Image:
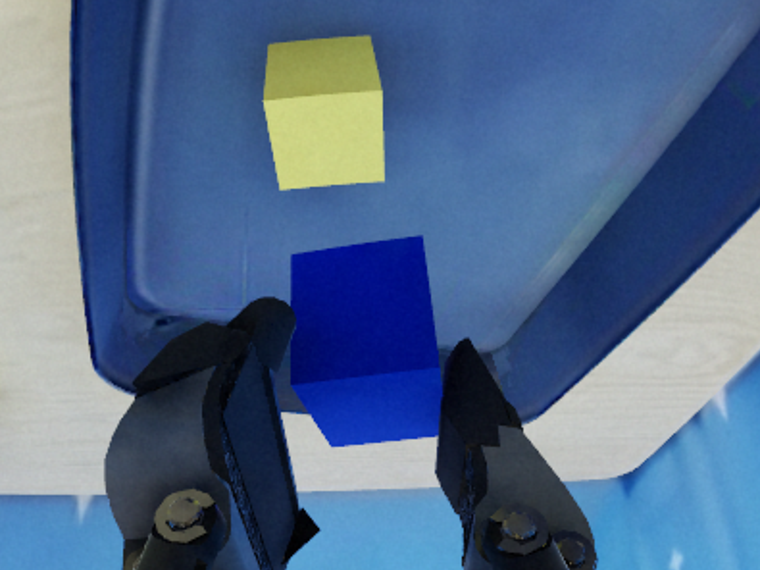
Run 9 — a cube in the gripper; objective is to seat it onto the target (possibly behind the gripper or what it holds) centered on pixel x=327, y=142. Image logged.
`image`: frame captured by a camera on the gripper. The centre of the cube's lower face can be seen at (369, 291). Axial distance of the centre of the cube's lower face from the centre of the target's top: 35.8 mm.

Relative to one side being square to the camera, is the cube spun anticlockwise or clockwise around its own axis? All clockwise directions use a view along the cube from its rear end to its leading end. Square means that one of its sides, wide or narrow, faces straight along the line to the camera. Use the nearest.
Anticlockwise

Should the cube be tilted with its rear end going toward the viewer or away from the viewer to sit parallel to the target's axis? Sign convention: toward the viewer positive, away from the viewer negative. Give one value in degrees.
+6

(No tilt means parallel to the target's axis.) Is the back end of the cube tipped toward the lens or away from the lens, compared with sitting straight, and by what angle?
Away from the lens, 6°

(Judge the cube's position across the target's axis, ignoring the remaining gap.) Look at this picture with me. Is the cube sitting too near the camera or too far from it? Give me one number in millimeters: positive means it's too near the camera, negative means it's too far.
-16.7 mm

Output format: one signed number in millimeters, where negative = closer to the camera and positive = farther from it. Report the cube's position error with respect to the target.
16.7

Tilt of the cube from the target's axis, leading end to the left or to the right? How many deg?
1° right

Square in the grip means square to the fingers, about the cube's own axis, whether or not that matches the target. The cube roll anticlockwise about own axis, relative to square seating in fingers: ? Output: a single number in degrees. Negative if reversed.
+7

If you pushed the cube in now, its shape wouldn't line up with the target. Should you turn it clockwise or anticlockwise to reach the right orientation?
Turn it clockwise.

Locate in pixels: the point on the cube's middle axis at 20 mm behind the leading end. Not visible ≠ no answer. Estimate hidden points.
(375, 369)

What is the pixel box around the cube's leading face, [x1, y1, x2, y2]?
[291, 235, 433, 337]

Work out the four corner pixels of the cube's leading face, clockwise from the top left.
(291, 254), (422, 235), (433, 323), (328, 337)

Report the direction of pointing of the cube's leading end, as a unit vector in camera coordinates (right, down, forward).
[-0.05, -0.93, 0.36]

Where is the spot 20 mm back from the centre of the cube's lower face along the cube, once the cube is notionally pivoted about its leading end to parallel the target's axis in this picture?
(376, 364)

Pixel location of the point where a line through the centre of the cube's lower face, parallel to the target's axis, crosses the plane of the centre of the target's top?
(359, 191)
